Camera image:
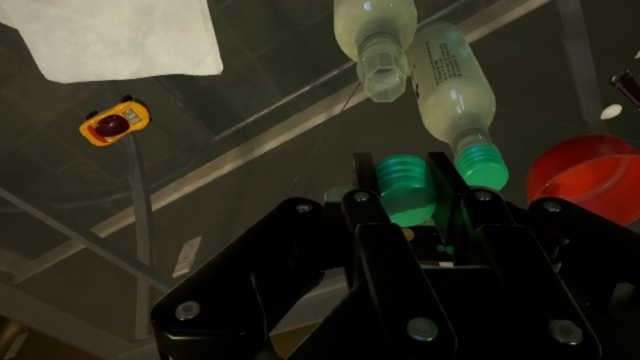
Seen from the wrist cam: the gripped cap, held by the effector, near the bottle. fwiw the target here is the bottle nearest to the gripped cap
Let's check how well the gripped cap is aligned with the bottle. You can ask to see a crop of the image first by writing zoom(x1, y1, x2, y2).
zoom(280, 40, 480, 240)
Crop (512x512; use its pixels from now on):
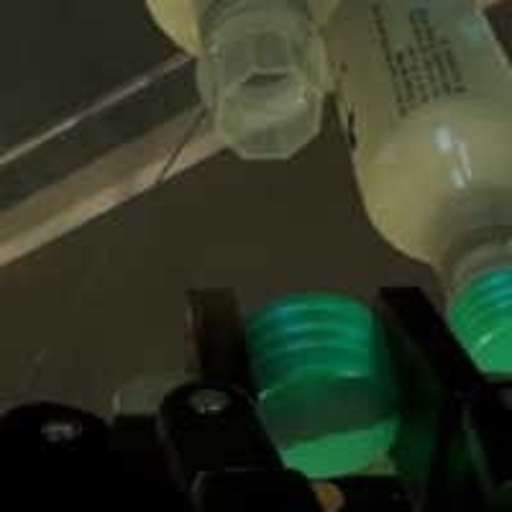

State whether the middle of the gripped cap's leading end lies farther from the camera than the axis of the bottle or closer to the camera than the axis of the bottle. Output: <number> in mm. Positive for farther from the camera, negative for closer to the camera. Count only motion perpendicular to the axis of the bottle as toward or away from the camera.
17.7

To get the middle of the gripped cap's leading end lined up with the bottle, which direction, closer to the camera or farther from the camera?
Closer
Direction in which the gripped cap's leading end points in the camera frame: [0.02, -0.71, 0.71]
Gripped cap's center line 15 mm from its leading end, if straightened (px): (315, 417)
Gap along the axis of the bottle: 43.5 mm
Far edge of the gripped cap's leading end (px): (312, 402)
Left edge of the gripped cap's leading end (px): (225, 362)
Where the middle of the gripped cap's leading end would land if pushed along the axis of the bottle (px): (279, 194)
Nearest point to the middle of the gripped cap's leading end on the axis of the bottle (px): (293, 265)
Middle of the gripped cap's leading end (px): (304, 349)
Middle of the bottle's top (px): (269, 114)
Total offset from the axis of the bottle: 17.7 mm
